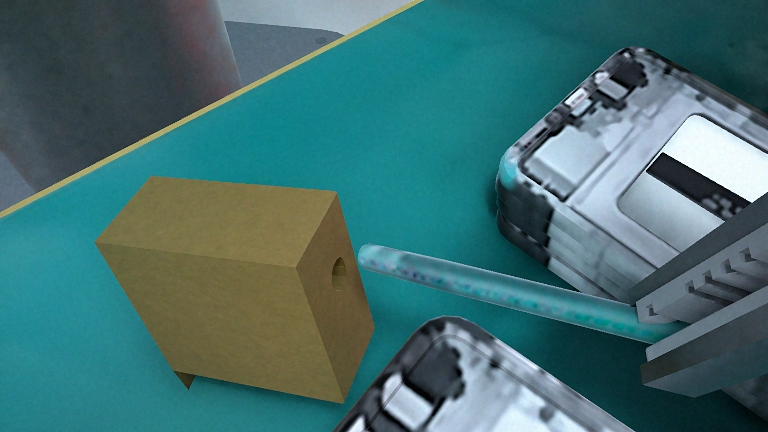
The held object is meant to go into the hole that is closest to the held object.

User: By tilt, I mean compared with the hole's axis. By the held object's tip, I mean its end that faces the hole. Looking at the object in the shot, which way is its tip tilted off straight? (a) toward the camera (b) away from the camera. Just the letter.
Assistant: a
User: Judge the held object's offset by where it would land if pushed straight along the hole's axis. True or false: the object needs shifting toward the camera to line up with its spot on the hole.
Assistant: False
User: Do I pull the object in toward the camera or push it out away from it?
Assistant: Push it out away from the camera, 8.4 mm.
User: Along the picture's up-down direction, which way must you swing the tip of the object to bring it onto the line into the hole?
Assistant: Downward
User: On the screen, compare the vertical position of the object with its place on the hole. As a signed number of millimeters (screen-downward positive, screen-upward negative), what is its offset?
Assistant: -4.8 mm
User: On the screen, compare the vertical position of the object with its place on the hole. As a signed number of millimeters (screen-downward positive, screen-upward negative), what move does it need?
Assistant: +4.8 mm
